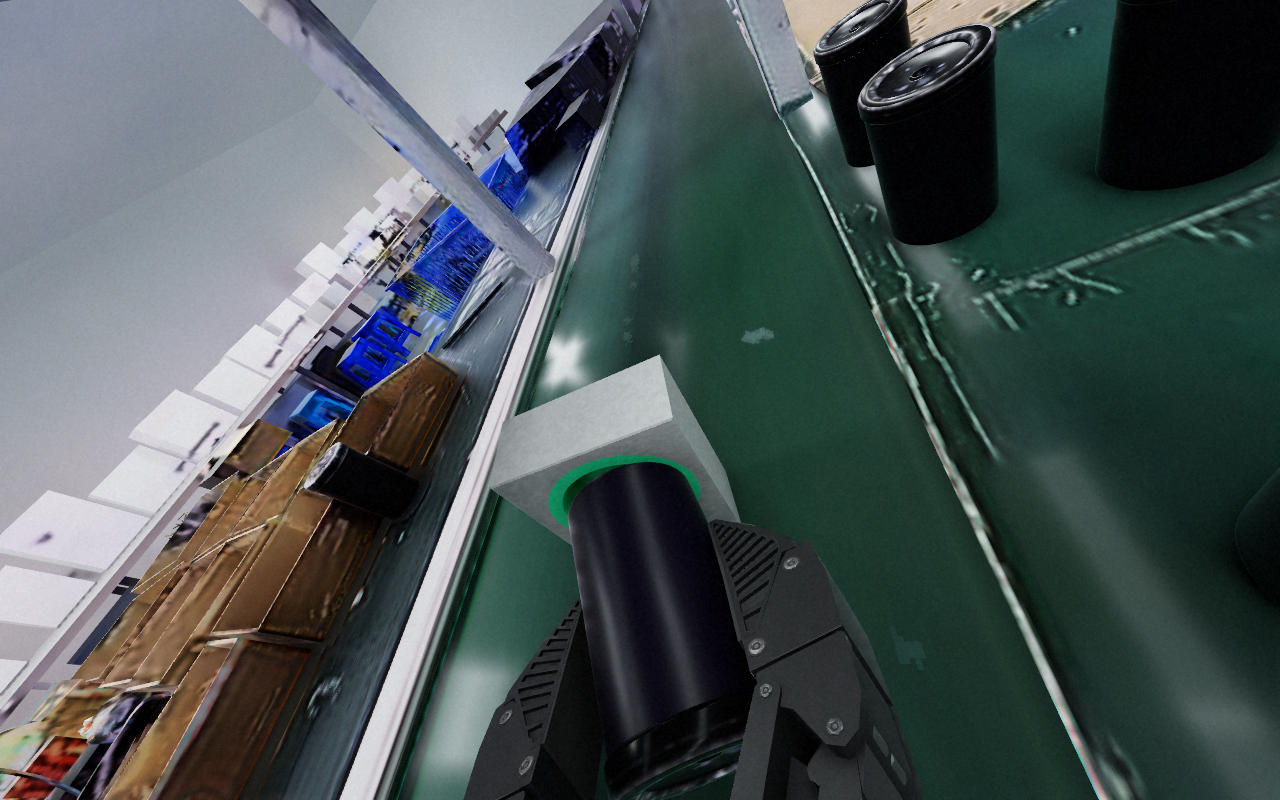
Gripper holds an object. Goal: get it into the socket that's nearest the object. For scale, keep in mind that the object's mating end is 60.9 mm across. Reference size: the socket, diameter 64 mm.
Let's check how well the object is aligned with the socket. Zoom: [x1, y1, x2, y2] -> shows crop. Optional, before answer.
[400, 310, 890, 800]
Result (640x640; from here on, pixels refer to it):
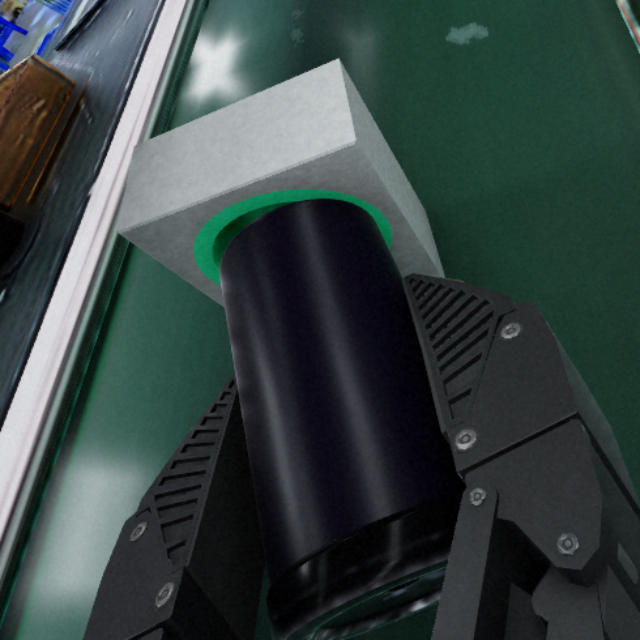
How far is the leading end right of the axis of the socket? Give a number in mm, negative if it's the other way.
2.4
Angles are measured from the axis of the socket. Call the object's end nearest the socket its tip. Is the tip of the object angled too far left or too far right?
Too far left
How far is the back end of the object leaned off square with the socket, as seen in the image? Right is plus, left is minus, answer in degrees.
10°
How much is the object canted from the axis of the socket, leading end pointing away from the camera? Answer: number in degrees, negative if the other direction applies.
5
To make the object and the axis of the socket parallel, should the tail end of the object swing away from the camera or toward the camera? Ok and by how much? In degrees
away, 5°
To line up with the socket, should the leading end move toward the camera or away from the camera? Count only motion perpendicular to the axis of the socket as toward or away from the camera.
away
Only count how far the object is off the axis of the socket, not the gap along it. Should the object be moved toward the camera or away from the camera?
away from the camera
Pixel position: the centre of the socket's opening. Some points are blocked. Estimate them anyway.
(294, 250)
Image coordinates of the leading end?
(301, 255)
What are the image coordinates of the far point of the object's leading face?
(305, 300)
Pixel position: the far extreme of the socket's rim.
(298, 289)
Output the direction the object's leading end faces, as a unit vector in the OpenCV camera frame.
[-0.27, -0.61, 0.75]
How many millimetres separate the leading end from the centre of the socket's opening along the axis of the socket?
7.5 mm
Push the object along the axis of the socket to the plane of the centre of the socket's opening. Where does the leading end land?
(299, 238)
